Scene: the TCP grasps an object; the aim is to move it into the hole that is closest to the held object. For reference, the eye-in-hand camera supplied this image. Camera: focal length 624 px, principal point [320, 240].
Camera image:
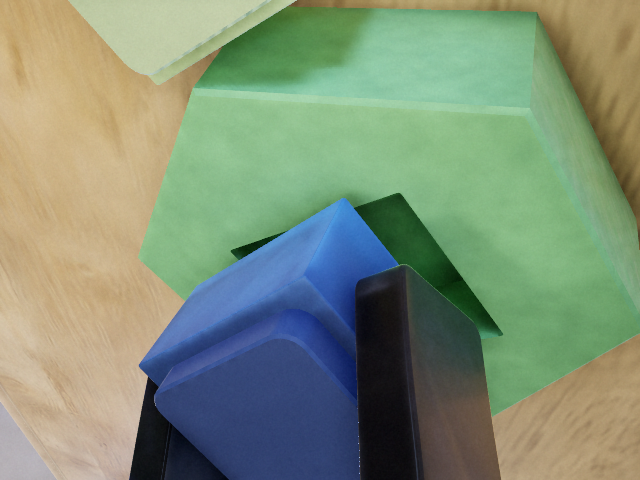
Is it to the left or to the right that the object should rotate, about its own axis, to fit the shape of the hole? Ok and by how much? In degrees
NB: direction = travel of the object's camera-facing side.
7° right

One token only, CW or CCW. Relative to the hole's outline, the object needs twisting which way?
CW

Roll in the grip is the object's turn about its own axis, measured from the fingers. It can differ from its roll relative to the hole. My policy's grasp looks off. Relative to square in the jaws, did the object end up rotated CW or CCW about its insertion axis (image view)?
CCW

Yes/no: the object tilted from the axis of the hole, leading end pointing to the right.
yes

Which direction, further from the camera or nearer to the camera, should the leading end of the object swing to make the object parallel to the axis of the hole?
nearer

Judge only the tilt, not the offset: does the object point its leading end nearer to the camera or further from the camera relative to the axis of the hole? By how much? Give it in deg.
13° further

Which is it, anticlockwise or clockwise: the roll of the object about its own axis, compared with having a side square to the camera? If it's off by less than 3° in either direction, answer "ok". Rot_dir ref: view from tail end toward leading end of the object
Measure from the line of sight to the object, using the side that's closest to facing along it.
clockwise

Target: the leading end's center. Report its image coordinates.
[328, 319]

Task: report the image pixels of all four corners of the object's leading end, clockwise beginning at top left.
[195, 286], [345, 195], [473, 356], [315, 414]

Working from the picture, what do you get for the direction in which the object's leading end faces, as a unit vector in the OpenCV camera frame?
[0.27, -0.52, 0.81]

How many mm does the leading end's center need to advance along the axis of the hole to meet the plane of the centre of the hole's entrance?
7.0 mm

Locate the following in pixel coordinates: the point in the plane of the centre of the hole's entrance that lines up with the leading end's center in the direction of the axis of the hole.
[339, 285]
